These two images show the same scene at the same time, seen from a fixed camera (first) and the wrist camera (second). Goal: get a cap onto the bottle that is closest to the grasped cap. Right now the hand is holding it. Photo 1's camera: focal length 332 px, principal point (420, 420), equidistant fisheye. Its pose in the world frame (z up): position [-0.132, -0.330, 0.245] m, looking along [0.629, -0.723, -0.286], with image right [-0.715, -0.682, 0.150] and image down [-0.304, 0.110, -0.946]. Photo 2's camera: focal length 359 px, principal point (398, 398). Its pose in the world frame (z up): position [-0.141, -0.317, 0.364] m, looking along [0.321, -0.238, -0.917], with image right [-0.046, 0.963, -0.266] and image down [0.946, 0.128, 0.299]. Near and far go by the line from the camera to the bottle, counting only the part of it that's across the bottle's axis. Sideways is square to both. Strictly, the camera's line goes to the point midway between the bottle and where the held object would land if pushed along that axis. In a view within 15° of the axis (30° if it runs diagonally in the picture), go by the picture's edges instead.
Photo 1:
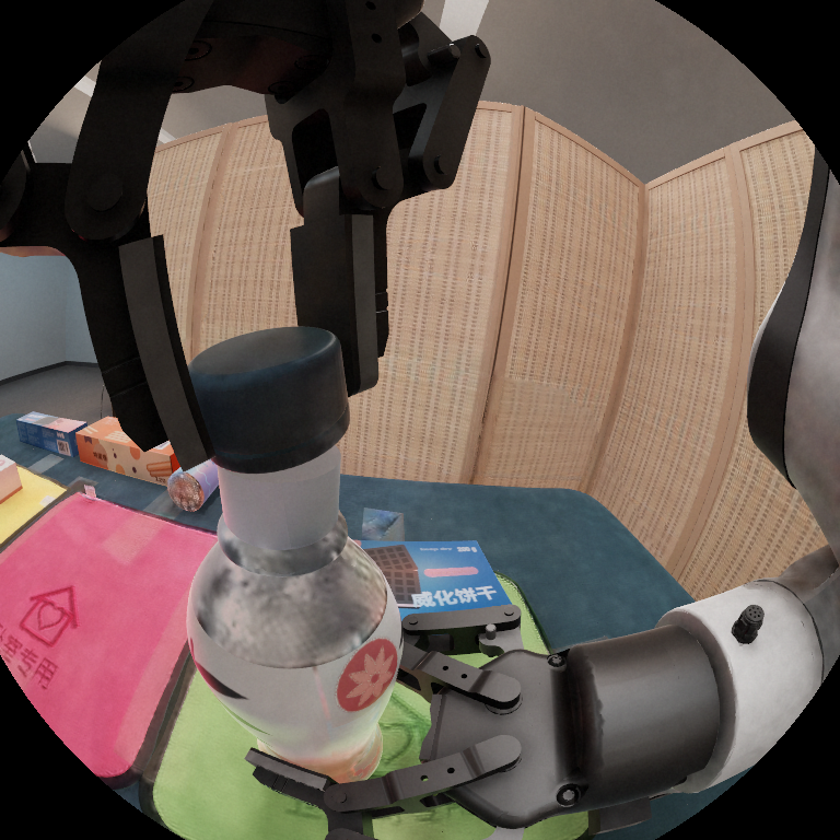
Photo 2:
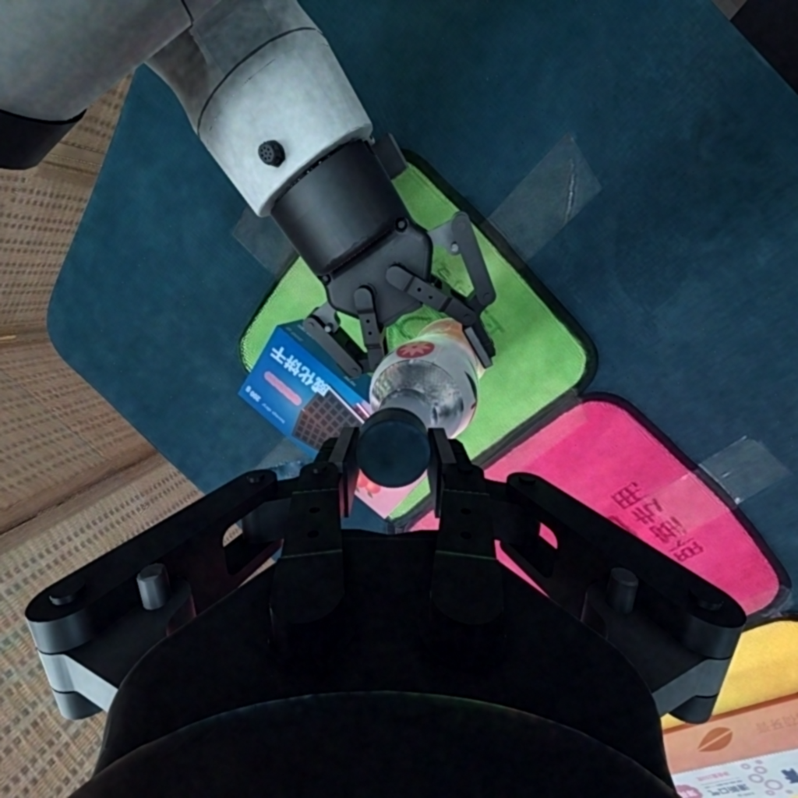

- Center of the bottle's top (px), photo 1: (278, 451)
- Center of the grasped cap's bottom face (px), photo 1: (276, 427)
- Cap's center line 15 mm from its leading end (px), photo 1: (262, 359)
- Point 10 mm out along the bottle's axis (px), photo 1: (279, 405)
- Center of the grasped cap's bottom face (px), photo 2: (393, 440)
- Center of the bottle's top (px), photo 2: (397, 433)
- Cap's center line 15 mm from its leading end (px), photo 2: (393, 453)
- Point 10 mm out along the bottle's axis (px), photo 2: (390, 441)
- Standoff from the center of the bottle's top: 4.9 mm
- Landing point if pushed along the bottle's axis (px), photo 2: (396, 435)
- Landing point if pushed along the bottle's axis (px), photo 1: (276, 448)

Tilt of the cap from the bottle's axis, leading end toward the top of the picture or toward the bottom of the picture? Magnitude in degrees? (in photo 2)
Down, 3 degrees

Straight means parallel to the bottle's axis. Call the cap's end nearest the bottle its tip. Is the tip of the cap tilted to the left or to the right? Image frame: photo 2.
The tip is tilted to the left.

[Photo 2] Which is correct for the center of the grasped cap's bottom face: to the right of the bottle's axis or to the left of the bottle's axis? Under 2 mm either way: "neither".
neither

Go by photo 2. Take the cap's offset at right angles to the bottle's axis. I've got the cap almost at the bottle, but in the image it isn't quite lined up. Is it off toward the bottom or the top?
bottom

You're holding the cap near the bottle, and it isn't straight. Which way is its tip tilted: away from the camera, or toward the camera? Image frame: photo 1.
away

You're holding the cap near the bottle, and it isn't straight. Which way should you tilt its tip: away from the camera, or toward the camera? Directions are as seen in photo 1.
toward
